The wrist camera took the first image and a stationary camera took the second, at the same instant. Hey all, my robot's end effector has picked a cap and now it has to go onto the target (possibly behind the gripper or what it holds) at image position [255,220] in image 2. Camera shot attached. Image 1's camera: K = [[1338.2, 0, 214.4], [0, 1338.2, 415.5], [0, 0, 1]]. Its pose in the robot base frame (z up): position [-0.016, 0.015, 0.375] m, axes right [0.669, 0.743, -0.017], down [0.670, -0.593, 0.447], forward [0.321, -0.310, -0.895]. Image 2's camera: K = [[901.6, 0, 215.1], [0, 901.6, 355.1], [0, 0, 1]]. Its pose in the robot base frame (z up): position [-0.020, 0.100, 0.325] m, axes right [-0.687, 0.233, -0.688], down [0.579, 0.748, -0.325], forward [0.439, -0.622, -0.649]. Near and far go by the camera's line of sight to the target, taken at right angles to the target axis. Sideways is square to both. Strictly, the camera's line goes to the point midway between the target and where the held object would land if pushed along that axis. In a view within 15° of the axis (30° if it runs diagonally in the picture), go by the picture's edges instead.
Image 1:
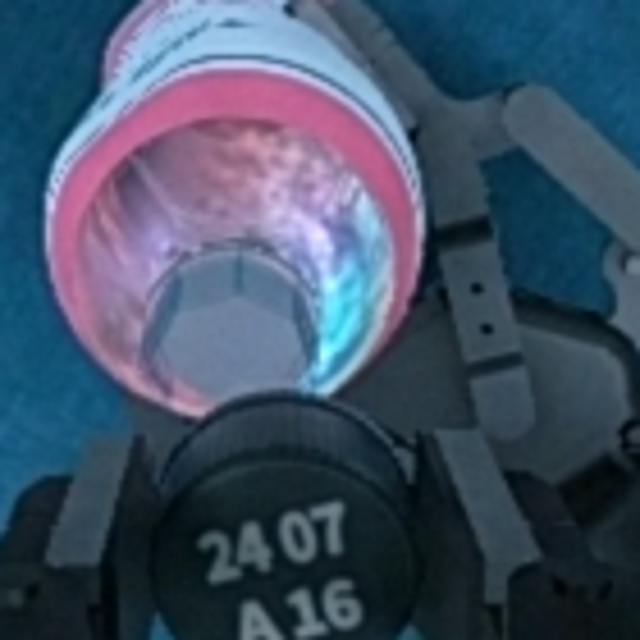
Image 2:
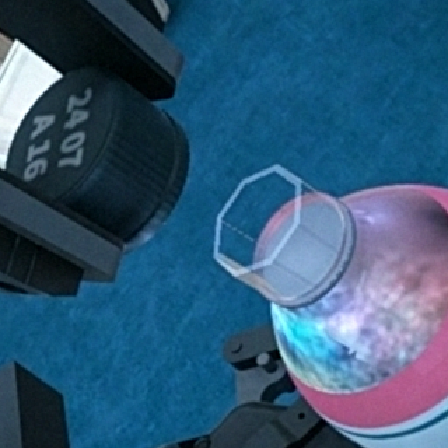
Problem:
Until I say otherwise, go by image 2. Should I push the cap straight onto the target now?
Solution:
Not yet. Tilt the cap's back end 3° toward the bottom of the picture and 6° away from the viewer, pivoting on its leading end. Move the cap 0.0077 m toward the top of the picture and 0.0015 m toward the viewer. Then slide it straight on.
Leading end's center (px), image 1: [282, 509]
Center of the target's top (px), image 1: [230, 373]
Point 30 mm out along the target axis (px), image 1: [228, 477]
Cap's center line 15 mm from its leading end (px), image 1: [285, 564]
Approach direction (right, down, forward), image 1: [0.02, -0.45, 0.89]
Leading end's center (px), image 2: [127, 186]
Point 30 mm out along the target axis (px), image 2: [151, 153]
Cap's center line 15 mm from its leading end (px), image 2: [71, 147]
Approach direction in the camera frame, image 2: [0.69, 0.32, 0.65]
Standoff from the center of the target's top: 0.0300 m
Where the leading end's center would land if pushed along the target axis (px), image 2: [233, 248]
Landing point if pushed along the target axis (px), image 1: [276, 401]
